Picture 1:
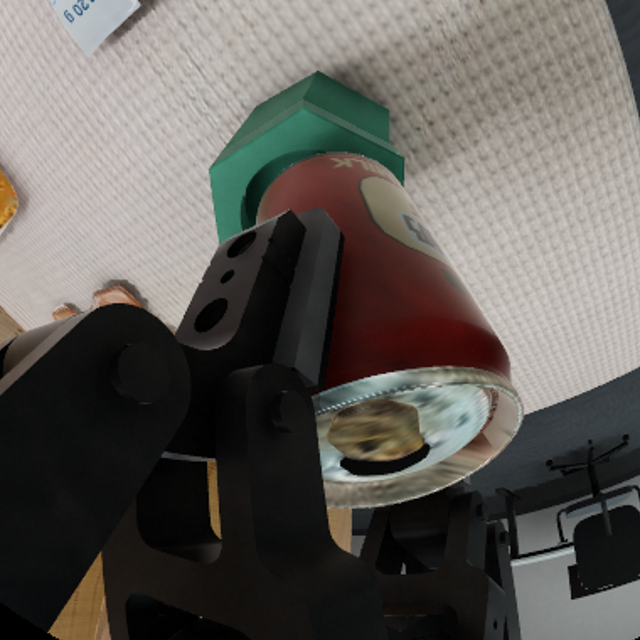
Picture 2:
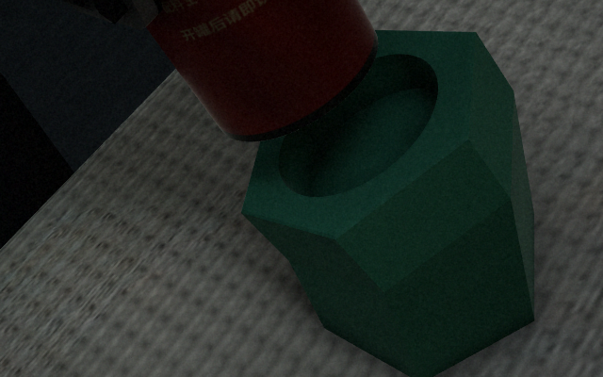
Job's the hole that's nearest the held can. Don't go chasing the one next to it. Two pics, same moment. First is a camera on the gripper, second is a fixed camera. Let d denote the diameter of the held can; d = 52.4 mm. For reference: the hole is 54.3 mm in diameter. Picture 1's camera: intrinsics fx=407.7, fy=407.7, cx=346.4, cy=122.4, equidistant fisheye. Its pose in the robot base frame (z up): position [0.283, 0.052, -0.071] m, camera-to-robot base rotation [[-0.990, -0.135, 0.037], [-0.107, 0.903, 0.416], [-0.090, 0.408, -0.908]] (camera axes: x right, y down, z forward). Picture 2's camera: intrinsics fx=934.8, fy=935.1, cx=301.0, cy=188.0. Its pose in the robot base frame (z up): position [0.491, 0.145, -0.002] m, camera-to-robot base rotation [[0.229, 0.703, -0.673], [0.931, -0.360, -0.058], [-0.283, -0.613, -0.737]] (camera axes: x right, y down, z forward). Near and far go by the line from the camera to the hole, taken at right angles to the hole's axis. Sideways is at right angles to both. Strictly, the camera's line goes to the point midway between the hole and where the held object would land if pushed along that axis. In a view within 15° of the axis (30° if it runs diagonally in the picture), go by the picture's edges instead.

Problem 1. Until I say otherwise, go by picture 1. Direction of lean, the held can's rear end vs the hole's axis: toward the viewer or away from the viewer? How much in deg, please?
6.2 deg away
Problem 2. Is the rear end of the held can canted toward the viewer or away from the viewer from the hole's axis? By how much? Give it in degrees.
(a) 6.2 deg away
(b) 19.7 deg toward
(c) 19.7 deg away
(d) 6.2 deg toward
a
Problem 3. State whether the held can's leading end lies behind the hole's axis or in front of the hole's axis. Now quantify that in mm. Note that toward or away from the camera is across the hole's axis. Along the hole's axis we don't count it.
4.9 mm in front
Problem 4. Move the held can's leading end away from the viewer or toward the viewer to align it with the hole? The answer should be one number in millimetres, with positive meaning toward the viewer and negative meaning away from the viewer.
-4.9
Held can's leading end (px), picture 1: (333,223)
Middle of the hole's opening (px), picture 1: (309,217)
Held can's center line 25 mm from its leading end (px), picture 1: (344,265)
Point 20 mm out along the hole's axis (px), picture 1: (311,240)
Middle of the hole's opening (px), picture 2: (354,122)
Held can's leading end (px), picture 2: (296,79)
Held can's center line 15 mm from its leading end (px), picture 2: (271,39)
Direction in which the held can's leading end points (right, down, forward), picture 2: [0.48, 0.68, 0.56]
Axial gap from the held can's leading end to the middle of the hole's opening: 18.9 mm
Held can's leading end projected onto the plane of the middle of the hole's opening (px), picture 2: (332,121)
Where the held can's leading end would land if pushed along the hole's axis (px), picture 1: (329,203)
